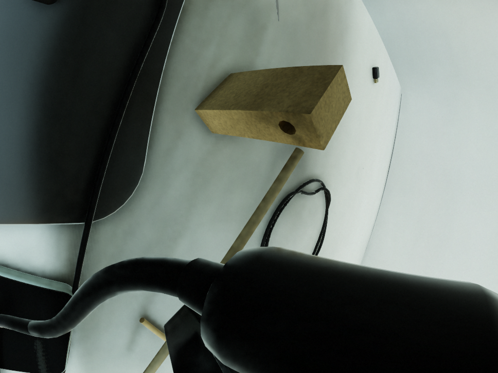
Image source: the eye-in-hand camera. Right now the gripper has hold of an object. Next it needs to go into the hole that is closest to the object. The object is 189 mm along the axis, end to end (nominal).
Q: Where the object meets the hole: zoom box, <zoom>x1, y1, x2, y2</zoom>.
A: <zoom>230, 80, 370, 220</zoom>
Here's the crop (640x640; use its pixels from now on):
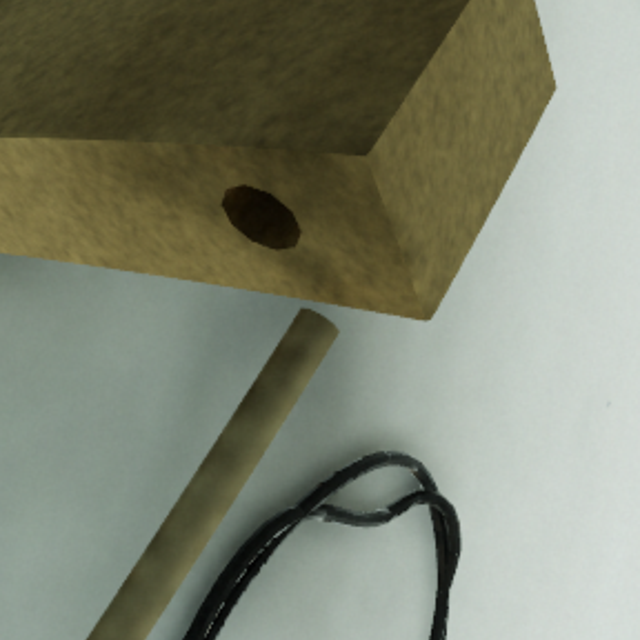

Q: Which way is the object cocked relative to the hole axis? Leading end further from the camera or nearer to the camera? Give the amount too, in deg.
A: Nearer, 15°

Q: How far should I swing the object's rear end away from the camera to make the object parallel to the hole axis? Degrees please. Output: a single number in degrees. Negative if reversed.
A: -15

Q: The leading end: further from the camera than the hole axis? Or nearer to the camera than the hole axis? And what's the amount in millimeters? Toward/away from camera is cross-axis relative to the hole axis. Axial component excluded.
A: Further, 3 mm

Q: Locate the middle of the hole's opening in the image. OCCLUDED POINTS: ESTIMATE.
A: (260, 218)

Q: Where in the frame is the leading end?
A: (319, 321)

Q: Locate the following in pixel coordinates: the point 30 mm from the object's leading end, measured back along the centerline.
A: (144, 596)

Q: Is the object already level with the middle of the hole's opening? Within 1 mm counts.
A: No

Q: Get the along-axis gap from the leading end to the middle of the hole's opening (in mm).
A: 4 mm

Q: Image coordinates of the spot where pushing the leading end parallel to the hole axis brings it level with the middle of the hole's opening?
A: (336, 294)

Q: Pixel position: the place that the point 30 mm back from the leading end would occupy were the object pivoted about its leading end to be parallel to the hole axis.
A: (148, 585)

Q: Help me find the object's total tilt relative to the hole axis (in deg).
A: 15°
